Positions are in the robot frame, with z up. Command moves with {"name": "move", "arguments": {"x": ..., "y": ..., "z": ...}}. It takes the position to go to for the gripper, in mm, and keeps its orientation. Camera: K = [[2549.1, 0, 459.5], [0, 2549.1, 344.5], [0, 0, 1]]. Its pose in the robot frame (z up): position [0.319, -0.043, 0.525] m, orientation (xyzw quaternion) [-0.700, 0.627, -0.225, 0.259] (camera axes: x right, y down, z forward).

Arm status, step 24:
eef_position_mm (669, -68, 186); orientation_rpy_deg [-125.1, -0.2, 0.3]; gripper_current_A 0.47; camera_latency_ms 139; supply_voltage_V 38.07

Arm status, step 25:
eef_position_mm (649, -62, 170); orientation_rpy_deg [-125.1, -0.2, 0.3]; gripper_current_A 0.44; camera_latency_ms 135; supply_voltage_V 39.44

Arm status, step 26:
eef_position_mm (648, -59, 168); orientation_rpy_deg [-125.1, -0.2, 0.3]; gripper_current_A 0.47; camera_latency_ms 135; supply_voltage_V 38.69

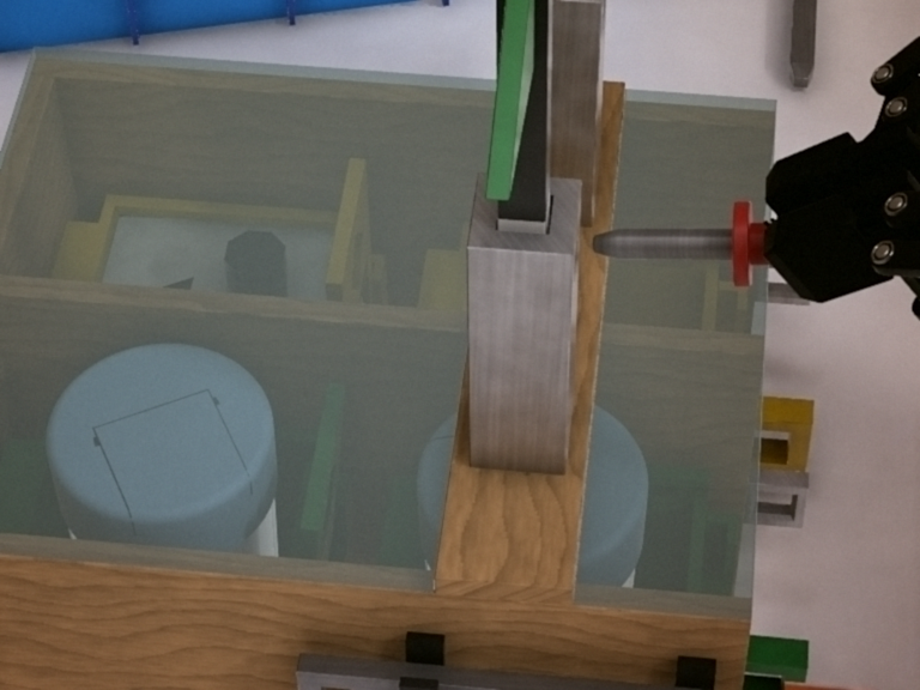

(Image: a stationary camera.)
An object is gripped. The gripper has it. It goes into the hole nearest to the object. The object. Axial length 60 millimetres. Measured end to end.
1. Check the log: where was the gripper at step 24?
(669, -68, 186)
